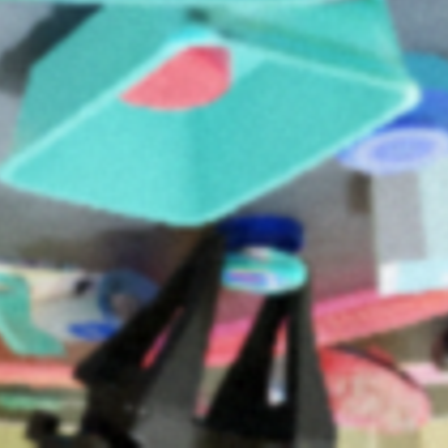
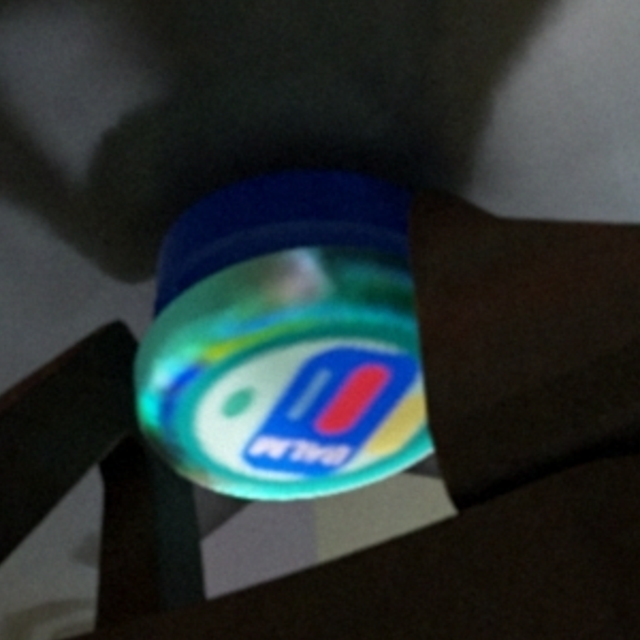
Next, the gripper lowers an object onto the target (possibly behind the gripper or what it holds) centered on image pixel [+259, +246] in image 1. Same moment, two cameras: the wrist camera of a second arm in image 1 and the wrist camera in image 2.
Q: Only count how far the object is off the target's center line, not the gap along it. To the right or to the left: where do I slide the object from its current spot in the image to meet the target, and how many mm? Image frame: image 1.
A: To the right, 1 mm
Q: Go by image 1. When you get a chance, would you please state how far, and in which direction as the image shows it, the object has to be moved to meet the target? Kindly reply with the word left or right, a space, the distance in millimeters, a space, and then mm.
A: right 1 mm
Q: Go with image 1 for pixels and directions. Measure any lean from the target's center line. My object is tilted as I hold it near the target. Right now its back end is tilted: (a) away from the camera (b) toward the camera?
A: b
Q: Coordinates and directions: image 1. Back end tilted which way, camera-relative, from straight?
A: Toward the camera.
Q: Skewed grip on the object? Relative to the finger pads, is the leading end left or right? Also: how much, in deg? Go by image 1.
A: Unclear from this view: somewhere between 45 degrees left and 17 degrees right. I'd look again from closer, or from another side.
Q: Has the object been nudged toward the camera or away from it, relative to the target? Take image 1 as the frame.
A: Away from it
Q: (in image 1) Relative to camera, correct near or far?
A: Near
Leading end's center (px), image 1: (257, 264)
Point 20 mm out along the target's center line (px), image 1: (260, 293)
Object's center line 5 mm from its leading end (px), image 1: (255, 275)
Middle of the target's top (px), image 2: (309, 318)
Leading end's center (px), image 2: (306, 364)
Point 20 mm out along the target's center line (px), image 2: (317, 478)
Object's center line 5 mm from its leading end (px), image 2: (314, 401)
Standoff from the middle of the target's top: 7 mm
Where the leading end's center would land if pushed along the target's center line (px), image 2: (304, 310)
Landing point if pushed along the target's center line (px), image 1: (256, 247)
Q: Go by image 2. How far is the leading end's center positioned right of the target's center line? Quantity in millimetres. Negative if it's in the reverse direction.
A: -1
